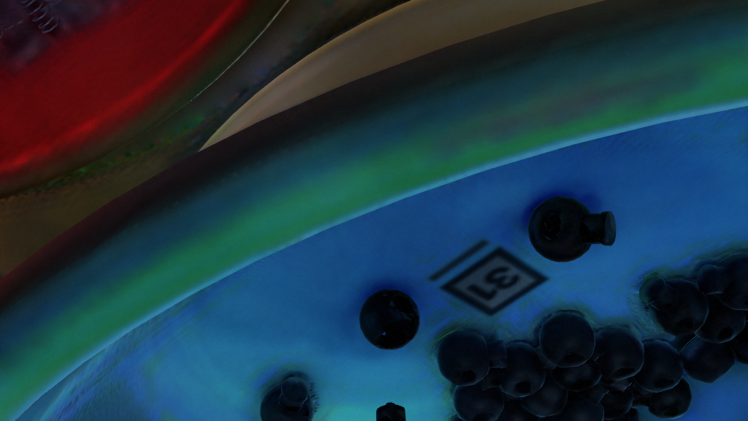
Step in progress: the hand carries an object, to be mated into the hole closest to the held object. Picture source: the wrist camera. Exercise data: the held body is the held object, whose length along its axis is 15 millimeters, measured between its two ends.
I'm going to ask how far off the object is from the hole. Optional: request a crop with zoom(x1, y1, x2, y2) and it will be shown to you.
zoom(310, 291, 440, 421)
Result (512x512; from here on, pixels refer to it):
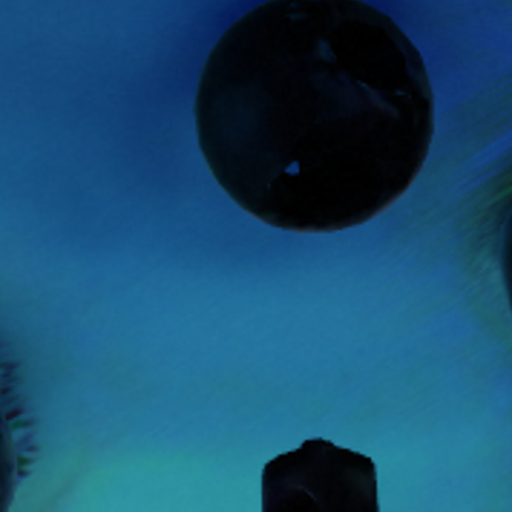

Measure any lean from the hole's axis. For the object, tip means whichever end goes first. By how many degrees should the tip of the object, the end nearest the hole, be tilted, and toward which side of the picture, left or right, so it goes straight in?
6° to the left

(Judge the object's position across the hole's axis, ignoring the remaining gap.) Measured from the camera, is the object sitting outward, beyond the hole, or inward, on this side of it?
Outward
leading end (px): (317, 445)
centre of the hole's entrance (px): (328, 187)
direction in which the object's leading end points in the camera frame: [-0.04, -0.76, 0.64]

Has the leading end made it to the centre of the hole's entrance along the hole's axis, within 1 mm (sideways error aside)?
no
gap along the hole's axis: 18.3 mm
